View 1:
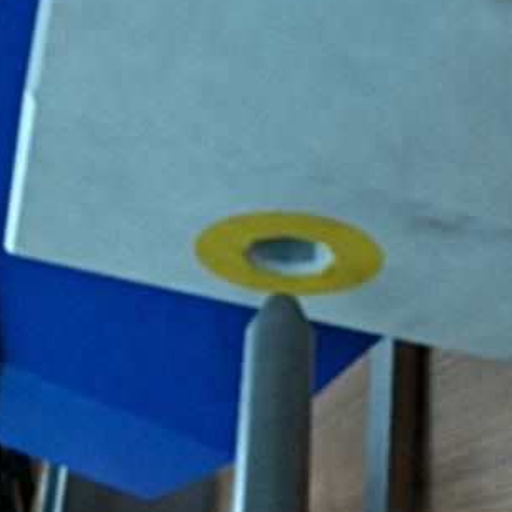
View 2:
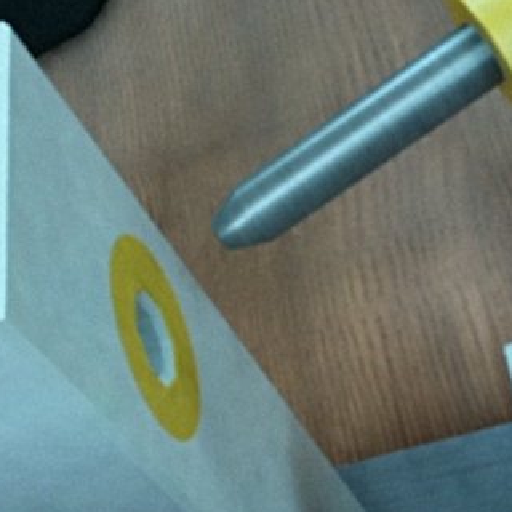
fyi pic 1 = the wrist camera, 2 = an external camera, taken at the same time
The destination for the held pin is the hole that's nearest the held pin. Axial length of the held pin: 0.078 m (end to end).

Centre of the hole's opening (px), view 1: (288, 258)
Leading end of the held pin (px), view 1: (282, 302)
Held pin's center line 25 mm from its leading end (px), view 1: (272, 486)
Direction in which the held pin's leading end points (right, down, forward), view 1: [0.04, -0.86, 0.51]
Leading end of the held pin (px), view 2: (218, 237)
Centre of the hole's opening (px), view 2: (157, 337)
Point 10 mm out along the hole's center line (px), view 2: (234, 312)
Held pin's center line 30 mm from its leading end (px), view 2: (436, 85)
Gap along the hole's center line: 10.3 mm
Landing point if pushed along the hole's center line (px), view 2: (140, 264)
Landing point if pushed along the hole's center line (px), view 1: (288, 225)
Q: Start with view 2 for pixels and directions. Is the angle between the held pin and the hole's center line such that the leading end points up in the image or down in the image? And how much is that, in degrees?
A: Down, 16.4°
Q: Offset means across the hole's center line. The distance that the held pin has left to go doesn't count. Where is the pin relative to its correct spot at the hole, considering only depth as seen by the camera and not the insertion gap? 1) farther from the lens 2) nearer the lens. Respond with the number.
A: 1
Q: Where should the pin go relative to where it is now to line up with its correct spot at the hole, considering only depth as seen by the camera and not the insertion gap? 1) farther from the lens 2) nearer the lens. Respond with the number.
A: 2
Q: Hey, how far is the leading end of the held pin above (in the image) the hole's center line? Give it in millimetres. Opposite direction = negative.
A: 9.0
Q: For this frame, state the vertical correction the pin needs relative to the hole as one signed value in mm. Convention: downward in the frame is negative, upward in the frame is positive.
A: -9.0 mm
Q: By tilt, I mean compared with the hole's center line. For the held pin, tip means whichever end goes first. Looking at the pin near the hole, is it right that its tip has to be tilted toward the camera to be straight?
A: No
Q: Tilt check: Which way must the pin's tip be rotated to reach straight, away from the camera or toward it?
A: The tip must be rotated 6.4° away from the camera.
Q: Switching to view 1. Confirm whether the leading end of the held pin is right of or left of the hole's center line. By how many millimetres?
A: Left, 0.4 mm
